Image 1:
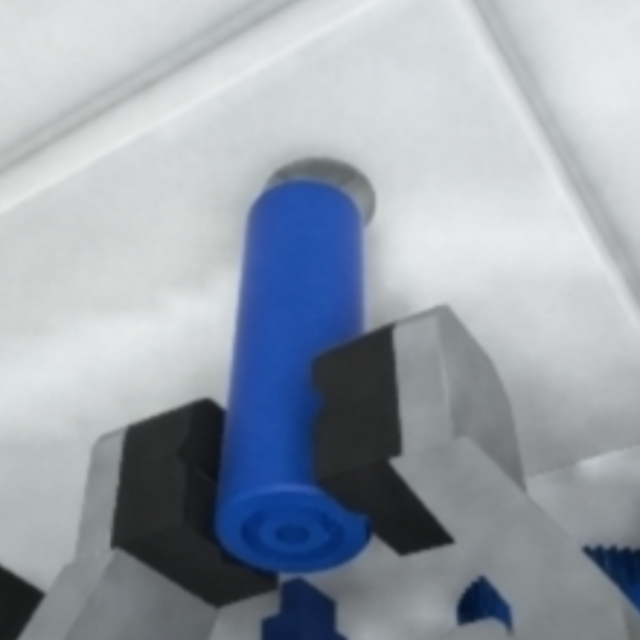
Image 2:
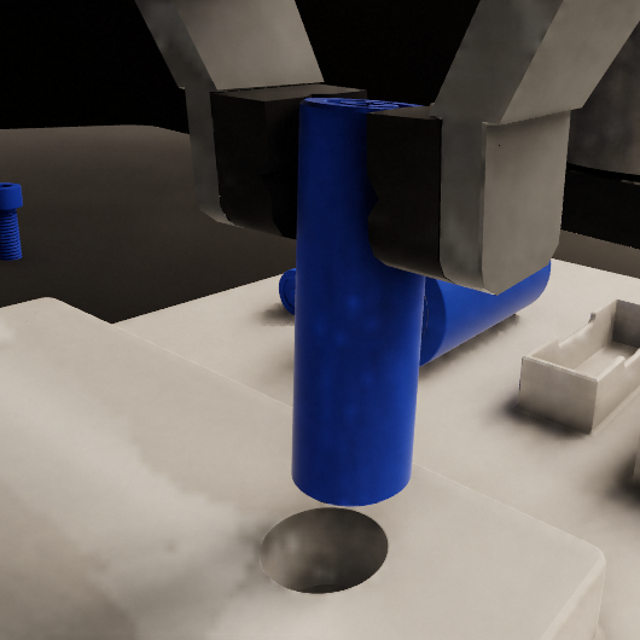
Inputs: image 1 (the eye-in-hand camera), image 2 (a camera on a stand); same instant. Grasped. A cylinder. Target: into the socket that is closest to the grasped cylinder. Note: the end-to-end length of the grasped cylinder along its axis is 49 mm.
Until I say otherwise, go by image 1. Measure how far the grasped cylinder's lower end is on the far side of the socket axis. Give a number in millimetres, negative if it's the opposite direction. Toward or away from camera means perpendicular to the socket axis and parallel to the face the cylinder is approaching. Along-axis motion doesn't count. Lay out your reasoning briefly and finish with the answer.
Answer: Image 1: leading end at (304, 225), socket at (317, 205)
Image 2: leading end at (351, 473), socket at (324, 546)
Let g be the gap along the axis, d the offset away from image 1's camera, and s the offset to the right in image 1
s ≈ -1.9 mm
In image 1 it looks 2.8 mm out along the axis: 0.64 g + 0.77 d + 0.01 s = 2.8
In image 2 it looks 9.0 mm out along the axis: 0.78 g - 0.15 d - 0.61 s = 9.0
Solving: g = 9.3 mm, d = -4.0 mm
=> -4.0
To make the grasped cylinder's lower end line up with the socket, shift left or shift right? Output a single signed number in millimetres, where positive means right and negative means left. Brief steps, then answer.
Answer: Leading end at (304, 225), socket at (317, 205)
Gap along the axis ≈ 9.3 mm
Pushed straight in, it lands at (305, 183)
Its miss has a component of 12.8 px left
Scale that way ≈ 6.89 px/mm
Offset = 12.8 / 6.89 = 1.9 mm
=> 1.9
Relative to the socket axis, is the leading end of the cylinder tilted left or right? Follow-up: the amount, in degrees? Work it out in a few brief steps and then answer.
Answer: Leading end at (304, 225)
30 mm back along its center line: (298, 391)
If it were straight, that would be at (301, 396)
The difference has a component of 3.2 px left
At about 8.63 px/mm, that's 3.2 / 8.63 = 0.4 mm
Its back end leans asin(0.4 / 30) = 1° that way, so its leading end points right
=> 1° right
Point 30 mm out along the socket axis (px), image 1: (317, 359)
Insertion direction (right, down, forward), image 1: [0.04, -0.73, 0.69]
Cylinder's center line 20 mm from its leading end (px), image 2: (358, 335)
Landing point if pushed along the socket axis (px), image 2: (350, 531)
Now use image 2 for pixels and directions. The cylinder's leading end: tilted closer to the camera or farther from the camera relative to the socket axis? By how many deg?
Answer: 1° closer
